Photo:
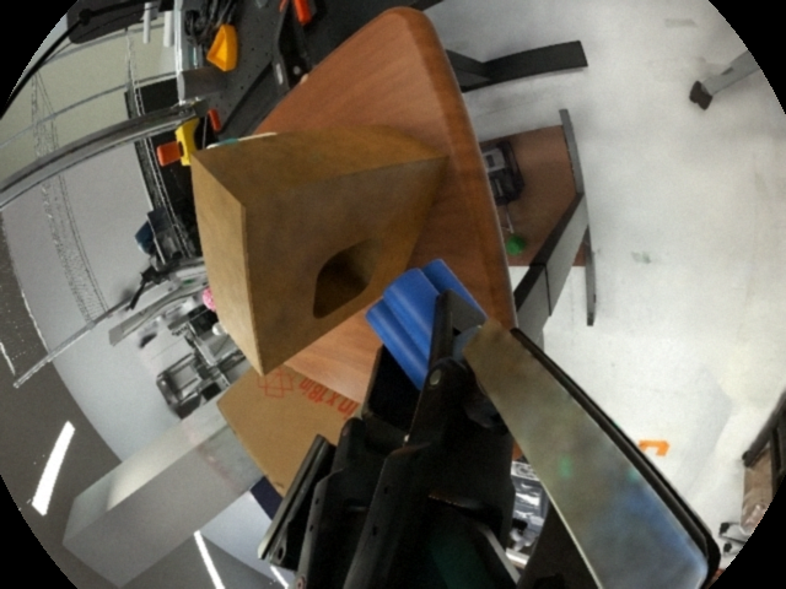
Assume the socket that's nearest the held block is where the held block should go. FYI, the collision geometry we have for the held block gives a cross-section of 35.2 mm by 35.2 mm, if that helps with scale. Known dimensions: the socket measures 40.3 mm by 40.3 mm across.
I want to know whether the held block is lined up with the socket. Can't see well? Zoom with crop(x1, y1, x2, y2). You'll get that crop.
crop(250, 160, 490, 400)
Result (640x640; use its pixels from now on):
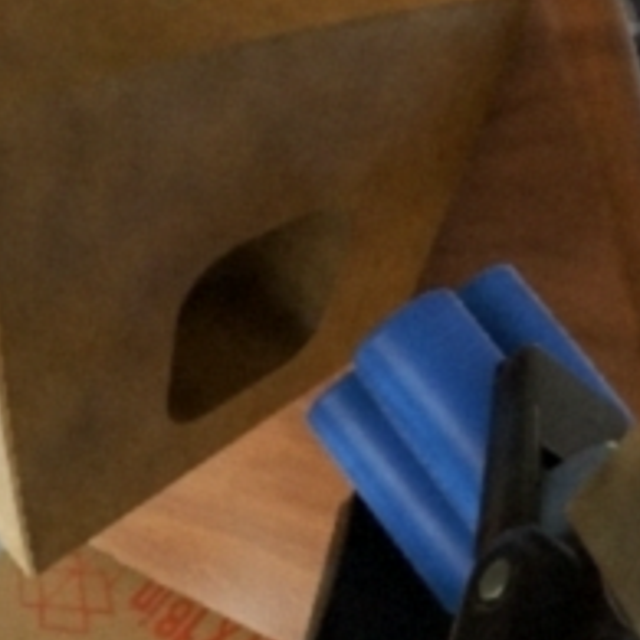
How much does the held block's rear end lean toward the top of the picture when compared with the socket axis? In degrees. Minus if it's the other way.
-13
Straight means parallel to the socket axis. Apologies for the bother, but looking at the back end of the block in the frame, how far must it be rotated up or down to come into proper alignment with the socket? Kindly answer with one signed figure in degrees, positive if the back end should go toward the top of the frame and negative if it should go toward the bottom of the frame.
+13°
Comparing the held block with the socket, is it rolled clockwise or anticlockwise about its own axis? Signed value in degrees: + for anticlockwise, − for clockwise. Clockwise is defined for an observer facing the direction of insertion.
-5
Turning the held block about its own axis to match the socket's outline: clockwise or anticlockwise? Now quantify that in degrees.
Anticlockwise, 5°
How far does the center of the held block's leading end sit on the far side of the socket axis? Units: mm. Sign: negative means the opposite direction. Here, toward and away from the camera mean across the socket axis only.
2
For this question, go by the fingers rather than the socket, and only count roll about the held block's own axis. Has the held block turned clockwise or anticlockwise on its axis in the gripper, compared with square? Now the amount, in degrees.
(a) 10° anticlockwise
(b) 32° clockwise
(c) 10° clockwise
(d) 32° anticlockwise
a
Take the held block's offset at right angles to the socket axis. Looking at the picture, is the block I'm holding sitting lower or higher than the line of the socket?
higher
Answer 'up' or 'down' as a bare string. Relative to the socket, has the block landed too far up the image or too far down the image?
up
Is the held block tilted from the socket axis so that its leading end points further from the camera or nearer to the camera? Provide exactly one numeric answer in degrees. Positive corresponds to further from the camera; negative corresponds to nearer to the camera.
-5
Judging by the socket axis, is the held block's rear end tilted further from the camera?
Yes
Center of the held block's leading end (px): (408,342)
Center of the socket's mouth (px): (261,315)
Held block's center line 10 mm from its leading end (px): (445,389)
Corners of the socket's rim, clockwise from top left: (183,271), (366,186), (315,345), (162,442)
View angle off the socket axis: 64°
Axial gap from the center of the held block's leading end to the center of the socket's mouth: 23 mm
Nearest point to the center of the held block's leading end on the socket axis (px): (357,397)
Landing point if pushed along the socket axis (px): (310,264)
